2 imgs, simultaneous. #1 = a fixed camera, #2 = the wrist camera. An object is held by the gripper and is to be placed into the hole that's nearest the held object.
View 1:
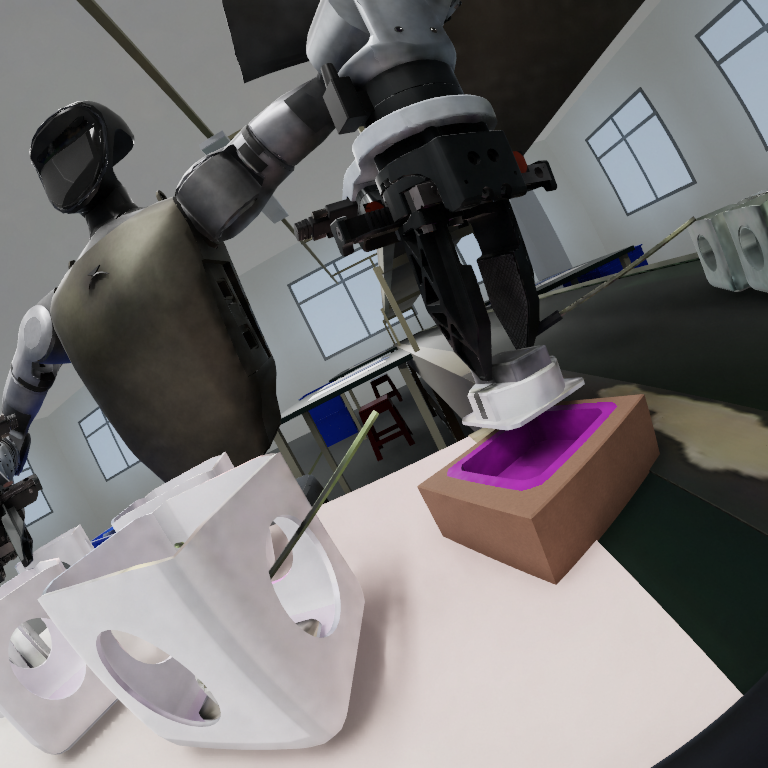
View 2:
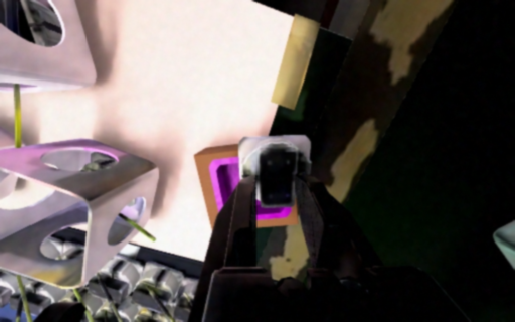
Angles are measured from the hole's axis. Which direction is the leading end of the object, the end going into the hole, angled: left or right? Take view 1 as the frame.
left

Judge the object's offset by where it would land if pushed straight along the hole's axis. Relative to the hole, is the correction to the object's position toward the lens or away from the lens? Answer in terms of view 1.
Toward the lens

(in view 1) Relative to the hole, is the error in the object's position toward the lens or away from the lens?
Away from the lens
